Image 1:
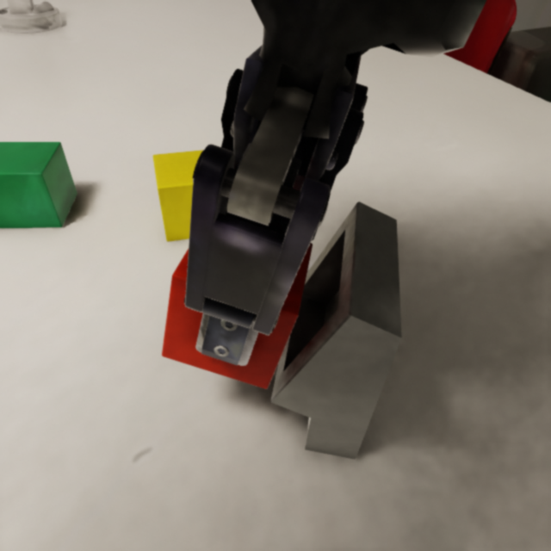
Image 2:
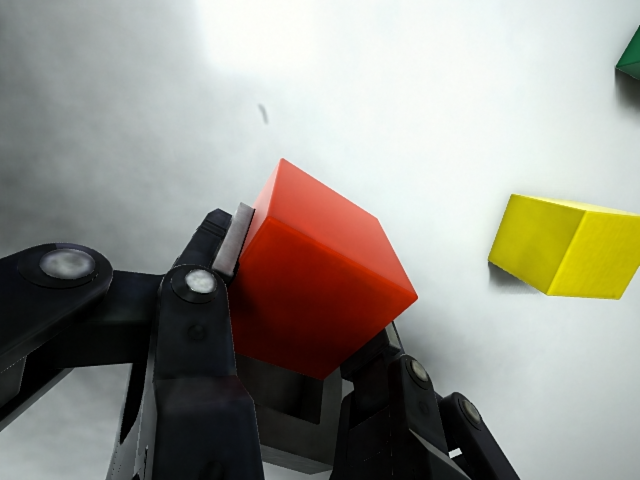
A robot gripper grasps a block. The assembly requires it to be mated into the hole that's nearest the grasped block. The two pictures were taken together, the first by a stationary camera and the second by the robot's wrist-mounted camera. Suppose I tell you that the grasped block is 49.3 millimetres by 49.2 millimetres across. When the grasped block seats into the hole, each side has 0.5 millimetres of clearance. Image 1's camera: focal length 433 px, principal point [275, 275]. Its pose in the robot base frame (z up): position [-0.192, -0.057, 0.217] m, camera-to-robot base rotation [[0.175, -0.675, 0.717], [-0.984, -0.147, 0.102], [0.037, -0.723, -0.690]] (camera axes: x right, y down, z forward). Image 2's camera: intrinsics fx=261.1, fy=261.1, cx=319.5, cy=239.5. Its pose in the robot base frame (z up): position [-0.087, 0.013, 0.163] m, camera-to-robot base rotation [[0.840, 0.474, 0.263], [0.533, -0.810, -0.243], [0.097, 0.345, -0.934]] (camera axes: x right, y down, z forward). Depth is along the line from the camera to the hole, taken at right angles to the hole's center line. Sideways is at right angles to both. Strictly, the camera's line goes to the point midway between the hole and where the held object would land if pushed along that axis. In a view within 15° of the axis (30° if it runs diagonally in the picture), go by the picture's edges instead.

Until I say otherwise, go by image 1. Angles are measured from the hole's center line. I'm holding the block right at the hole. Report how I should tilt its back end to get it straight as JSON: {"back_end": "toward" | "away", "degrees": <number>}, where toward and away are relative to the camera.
{"back_end": "toward", "degrees": 8}
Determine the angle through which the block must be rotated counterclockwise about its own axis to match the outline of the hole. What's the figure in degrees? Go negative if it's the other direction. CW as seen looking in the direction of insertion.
-5
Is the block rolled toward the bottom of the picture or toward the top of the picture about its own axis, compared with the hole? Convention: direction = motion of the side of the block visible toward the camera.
up
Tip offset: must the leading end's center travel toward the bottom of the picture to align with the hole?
no
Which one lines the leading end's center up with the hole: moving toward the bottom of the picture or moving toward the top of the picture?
up
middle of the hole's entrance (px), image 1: [314, 300]
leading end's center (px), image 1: [290, 315]
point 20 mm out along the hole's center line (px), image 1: [274, 282]
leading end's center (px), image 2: [269, 307]
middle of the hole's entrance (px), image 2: [275, 337]
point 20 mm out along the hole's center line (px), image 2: [298, 314]
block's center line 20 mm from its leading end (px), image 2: [295, 275]
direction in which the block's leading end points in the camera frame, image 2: [-0.56, 0.71, 0.42]
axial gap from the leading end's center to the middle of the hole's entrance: 7.4 mm
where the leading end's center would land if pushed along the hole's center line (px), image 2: [262, 315]
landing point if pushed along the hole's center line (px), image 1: [305, 321]
